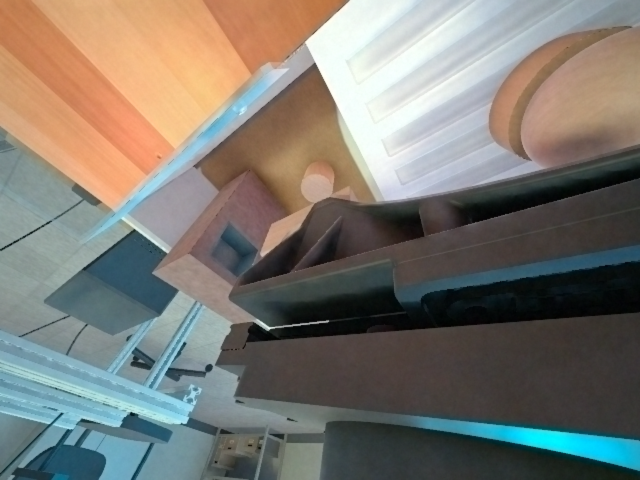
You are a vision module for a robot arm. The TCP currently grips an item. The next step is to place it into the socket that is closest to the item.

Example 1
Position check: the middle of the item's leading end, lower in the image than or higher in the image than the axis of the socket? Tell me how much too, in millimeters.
lower, 12.0 mm
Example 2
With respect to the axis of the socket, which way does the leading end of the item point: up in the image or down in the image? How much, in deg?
0.0°
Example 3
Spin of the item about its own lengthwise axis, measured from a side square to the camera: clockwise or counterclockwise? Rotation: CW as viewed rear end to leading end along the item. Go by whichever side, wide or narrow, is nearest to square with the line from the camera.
counterclockwise
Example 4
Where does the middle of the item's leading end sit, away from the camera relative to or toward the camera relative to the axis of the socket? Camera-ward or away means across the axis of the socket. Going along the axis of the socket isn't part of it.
away
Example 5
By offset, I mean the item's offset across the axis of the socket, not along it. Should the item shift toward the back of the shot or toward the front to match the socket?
Toward the front
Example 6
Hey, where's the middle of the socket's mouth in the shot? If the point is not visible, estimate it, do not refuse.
[236, 252]
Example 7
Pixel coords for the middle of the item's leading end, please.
[279, 252]
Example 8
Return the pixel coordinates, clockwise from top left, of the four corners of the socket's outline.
[229, 222], [258, 250], [244, 283], [209, 255]
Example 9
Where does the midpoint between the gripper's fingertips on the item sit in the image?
[335, 218]
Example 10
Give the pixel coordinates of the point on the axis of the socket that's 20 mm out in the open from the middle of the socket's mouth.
[256, 242]
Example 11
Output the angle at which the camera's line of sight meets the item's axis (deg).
56.4°
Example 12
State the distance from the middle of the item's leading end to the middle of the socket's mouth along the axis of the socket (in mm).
32.0 mm
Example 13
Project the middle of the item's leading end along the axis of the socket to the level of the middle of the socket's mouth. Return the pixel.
[245, 266]
